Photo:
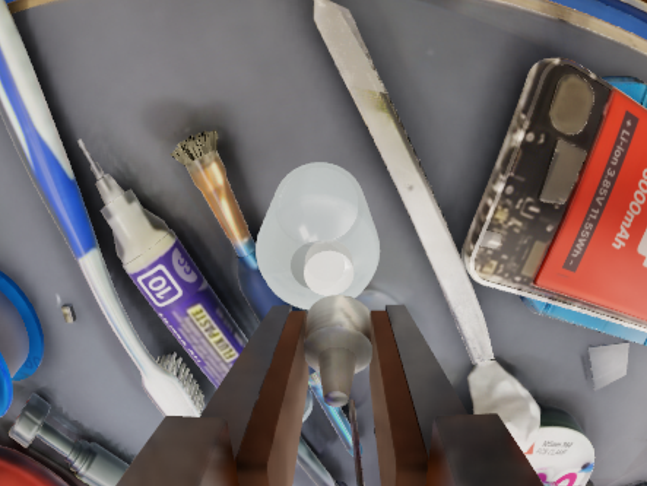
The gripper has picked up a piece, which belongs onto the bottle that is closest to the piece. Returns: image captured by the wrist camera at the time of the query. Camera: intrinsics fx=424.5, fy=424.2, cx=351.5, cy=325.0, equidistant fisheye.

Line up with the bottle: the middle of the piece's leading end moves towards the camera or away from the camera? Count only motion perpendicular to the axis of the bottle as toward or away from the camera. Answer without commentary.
Towards

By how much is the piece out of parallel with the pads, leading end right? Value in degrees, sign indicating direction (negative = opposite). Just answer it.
1

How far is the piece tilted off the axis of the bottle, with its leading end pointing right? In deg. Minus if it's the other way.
5

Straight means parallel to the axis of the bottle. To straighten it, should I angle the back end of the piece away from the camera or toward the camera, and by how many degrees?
Toward the camera, 9 degrees

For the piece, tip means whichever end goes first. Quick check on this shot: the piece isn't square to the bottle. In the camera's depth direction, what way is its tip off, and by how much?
Toward the camera, 9°

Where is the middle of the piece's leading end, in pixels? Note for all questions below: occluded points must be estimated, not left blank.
[339, 320]

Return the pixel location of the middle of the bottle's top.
[329, 274]

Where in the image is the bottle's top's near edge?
[327, 250]

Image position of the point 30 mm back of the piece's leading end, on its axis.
[333, 452]

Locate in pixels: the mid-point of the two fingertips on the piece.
[338, 345]

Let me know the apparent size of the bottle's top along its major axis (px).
50 px

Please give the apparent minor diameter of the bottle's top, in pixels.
45 px

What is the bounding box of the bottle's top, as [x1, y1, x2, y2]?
[303, 250, 354, 296]

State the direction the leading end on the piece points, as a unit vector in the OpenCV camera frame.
[0.01, -0.66, 0.75]

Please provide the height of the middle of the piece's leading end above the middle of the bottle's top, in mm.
2.6 mm

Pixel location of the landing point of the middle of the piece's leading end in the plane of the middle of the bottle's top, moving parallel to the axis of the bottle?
[338, 314]

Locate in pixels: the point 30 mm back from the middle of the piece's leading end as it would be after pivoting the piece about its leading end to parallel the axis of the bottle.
[349, 432]
